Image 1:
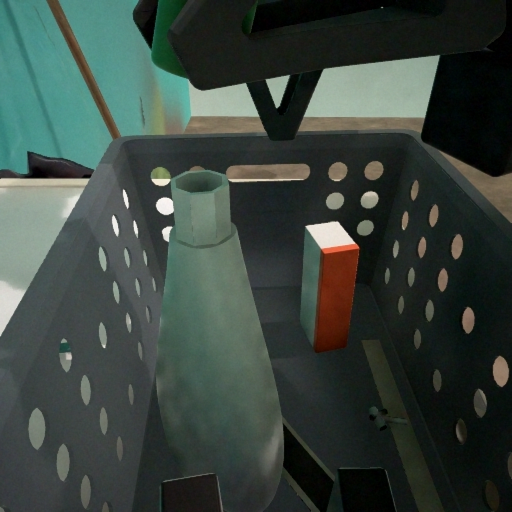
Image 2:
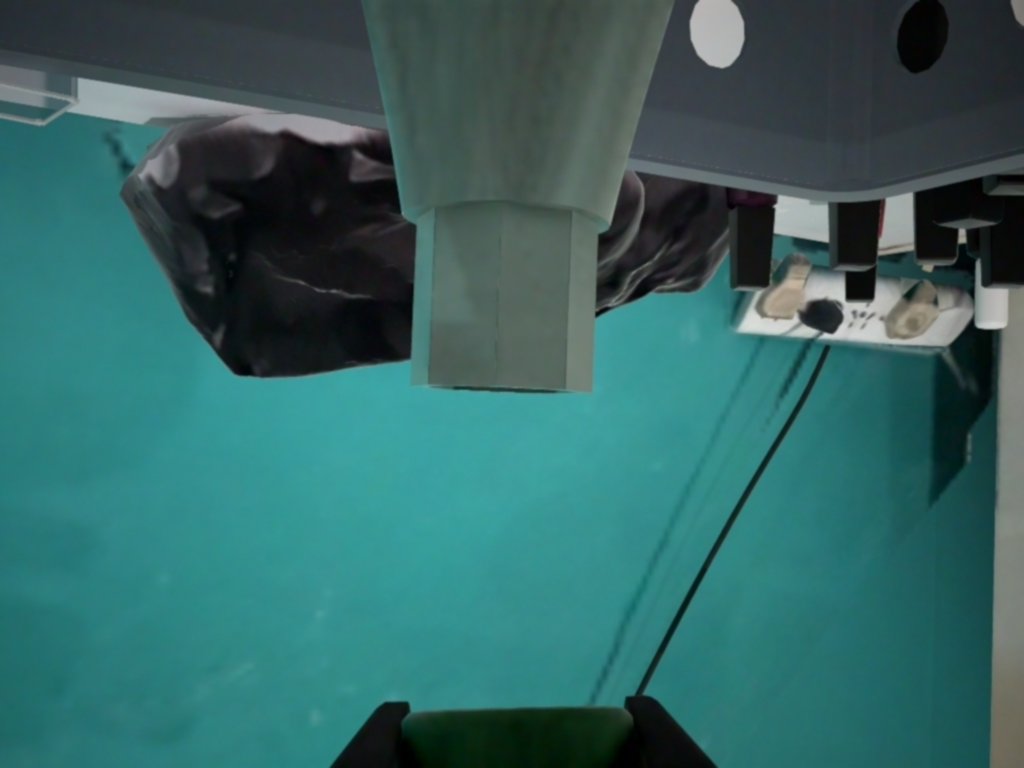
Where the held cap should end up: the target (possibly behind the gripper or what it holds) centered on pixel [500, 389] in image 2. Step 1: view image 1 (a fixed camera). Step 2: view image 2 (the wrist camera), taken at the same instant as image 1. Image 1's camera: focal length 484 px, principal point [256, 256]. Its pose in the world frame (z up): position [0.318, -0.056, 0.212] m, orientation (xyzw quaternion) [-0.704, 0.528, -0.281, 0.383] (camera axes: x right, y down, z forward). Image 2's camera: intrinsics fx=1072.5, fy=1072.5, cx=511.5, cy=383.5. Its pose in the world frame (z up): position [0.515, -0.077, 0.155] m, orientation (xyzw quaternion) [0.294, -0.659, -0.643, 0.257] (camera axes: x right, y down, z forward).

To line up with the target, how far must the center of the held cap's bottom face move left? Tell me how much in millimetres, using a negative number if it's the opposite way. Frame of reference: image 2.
3
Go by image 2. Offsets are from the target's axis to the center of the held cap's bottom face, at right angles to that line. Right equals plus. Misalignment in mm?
3 mm
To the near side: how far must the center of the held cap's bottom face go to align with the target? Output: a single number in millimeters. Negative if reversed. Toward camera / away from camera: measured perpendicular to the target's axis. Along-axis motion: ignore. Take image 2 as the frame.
0
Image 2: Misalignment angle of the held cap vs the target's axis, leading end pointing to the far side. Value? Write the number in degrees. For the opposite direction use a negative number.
15.2
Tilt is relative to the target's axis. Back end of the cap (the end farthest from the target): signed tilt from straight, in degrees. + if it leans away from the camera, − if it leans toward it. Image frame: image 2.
-15.2°
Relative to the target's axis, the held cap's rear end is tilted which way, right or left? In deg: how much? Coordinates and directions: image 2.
Right, 3.4°
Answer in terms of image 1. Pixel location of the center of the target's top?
[199, 181]
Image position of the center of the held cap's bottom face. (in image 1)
[195, 73]
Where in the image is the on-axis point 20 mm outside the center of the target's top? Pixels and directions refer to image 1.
[194, 114]
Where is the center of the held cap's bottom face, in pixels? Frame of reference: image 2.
[516, 708]
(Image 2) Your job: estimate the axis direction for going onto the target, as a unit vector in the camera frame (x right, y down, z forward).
[0.04, -1.00, 0.04]
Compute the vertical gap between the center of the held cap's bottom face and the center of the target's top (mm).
31 mm
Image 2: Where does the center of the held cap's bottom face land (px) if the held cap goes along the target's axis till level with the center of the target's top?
[528, 390]
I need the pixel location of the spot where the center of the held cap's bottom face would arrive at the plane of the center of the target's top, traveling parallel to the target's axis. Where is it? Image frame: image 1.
[203, 185]
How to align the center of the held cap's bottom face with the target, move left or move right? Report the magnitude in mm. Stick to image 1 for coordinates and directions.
Left, 1 mm
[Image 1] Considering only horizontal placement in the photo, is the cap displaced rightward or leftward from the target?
It's displaced rightward.
